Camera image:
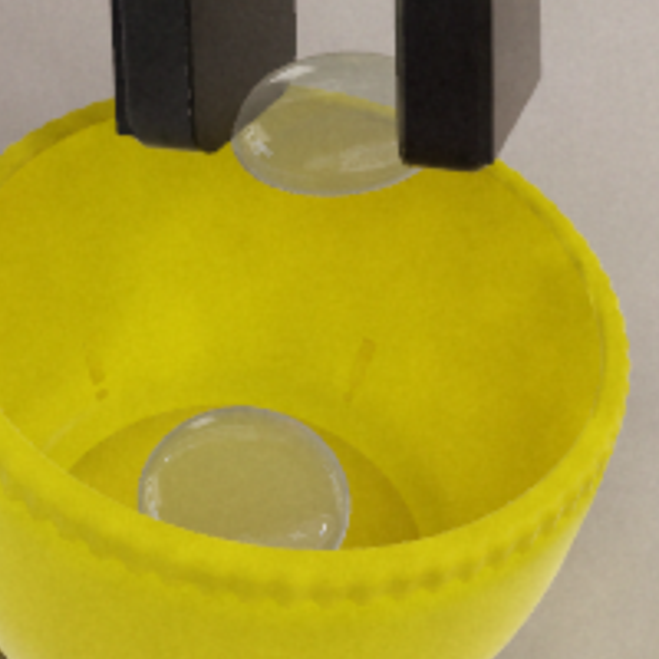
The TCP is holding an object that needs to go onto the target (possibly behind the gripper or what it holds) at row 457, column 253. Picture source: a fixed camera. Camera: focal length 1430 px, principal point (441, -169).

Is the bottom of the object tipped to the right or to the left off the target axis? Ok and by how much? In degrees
Right, 13 degrees
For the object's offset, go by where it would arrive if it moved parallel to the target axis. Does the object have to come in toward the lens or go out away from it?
in
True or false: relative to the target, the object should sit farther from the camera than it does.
False
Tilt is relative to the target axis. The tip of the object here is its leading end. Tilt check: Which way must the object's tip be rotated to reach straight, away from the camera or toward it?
The tip must be rotated 8° away from the camera.
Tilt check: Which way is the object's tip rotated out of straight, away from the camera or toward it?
The tip is rotated 8° toward the camera.
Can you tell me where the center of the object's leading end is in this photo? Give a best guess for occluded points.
(342, 150)
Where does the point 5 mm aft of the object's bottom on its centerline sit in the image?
(339, 96)
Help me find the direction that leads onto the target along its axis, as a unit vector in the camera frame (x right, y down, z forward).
[-0.20, 0.91, 0.37]
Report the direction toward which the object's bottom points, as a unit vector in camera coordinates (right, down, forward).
[0.02, 0.97, 0.24]
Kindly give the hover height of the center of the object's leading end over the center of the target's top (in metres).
0.0329 m
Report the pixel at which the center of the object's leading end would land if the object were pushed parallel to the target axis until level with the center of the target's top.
(281, 437)
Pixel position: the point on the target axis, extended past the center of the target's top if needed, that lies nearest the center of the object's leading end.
(312, 165)
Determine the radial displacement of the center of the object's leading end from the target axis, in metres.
0.0037 m
